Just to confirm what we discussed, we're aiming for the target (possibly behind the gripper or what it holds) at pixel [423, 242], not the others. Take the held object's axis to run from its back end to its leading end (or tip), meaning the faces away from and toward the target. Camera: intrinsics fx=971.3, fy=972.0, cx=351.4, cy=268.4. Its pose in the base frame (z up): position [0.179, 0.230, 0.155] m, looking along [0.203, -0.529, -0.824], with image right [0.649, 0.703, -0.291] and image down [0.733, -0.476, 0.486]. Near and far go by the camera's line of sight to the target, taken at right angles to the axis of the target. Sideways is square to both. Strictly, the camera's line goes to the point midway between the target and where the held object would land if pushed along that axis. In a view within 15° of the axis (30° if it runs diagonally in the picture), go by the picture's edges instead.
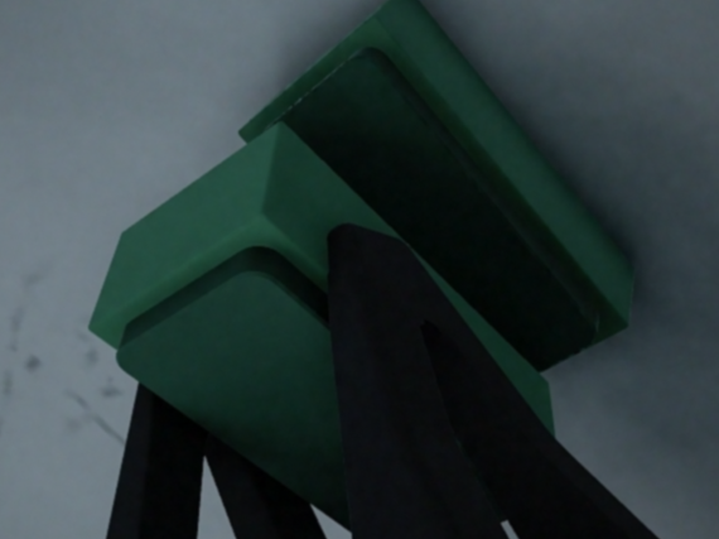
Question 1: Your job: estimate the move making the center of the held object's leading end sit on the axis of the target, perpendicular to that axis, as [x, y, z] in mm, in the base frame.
[1.1, 10.5, 0.0]
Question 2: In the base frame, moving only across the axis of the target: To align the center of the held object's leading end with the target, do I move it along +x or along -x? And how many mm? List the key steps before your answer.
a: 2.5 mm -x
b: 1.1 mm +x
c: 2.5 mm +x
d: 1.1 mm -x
Move right ≈ 5.4 mm, along [0.91, 0.42, 0.00]
Move farther from the camera ≈ -9.1 mm, along [0.42, -0.91, 0.00]
x: 5.4 × 0.91 + -9.1 × 0.42 = 1.1 mm
Answer: b
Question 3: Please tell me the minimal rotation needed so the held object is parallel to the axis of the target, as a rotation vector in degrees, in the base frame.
[2, -18, 0]
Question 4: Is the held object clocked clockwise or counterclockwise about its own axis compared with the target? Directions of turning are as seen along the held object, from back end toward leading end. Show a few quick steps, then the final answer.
Across its leading end, its midline runs from (271, 354) to (430, 265)
Matched to the target, that would run from (277, 358) to (424, 260)
So it's rolled about 5° clockwise
Answer: clockwise
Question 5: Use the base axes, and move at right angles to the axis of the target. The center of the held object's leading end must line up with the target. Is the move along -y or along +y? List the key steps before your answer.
Move right ≈ 5.4 mm, along [0.91, 0.42, 0.00]
Move farther from the camera ≈ -9.1 mm, along [0.42, -0.91, 0.00]
y: 5.4 × 0.42 + -9.1 × -0.91 = 10.5 mm
Answer: +y
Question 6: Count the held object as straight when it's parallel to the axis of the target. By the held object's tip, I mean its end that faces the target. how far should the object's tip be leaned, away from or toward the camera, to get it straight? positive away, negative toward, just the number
+6°
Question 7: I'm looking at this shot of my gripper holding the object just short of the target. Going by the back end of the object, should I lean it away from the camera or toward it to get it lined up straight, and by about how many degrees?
Toward the camera, 6°
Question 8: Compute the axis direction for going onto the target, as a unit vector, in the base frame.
[0.00, 0.00, -1.00]
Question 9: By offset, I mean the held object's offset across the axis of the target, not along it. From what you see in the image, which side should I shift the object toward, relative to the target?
The right
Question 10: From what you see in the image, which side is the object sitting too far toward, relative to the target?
The left
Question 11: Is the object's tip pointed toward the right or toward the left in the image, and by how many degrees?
Toward the left, 17°
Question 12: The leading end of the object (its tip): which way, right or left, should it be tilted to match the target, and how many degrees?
Right, 17°
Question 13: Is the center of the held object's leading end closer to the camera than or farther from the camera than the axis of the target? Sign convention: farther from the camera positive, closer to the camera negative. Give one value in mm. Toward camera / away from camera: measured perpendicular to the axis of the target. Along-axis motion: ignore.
9.1
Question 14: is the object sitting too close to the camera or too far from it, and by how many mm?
too far from the camera, 9.1 mm
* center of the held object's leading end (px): (347, 312)
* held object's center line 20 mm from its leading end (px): (338, 415)
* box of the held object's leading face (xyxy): [120, 118, 550, 453]
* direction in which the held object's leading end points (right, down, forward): [0.06, -0.67, 0.74]
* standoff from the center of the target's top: 13.6 mm
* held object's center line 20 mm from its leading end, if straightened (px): (303, 389)
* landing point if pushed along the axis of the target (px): (371, 268)
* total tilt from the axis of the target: 18 degrees
